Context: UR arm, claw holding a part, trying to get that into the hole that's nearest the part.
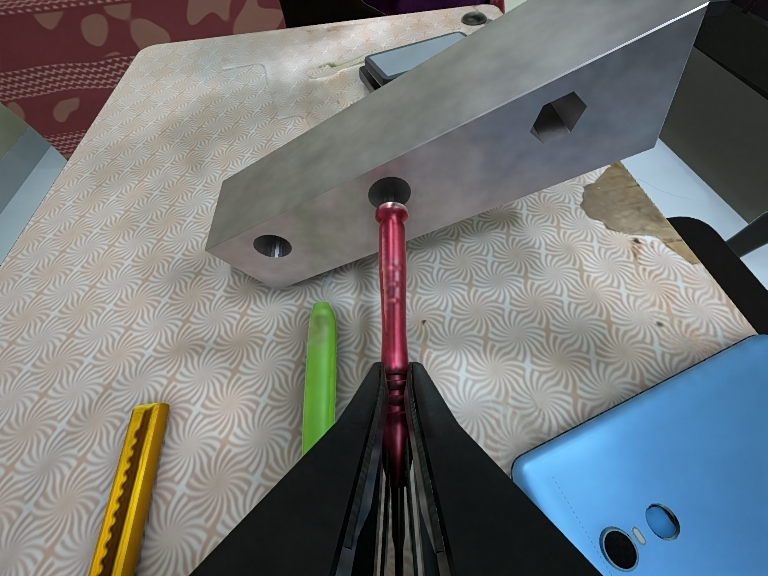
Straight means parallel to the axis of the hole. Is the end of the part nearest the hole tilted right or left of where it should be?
right
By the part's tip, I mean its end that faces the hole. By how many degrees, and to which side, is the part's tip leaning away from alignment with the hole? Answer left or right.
6 degrees, right
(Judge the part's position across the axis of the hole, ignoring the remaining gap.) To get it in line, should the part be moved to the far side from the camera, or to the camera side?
To the camera side, 2.0 mm.
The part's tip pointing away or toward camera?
toward
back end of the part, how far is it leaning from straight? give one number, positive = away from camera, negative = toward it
+6°
